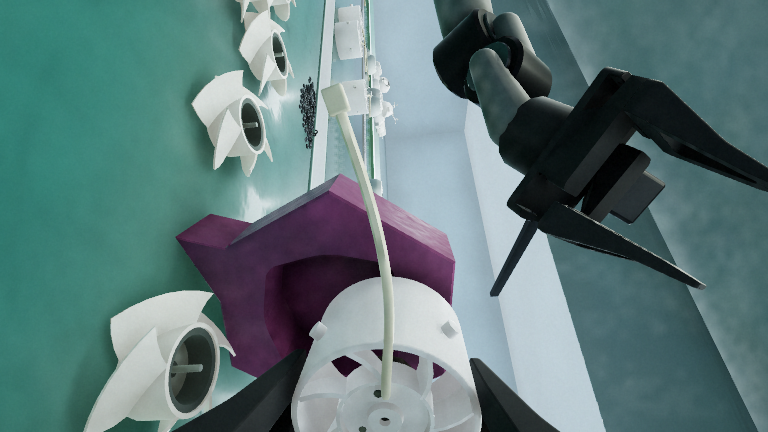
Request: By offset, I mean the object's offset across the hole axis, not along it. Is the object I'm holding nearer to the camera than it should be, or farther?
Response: It's farther than it should be.

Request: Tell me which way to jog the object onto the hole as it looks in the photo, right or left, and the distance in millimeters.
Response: Left, 20.7 millimeters

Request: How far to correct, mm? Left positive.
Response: 20.7 mm

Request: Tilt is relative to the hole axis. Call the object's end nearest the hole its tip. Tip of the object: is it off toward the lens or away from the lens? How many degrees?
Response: Away from the lens, 2°

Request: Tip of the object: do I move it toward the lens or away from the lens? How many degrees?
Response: Toward the lens, 2°

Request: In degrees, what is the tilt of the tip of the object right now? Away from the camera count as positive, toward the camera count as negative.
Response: +2°
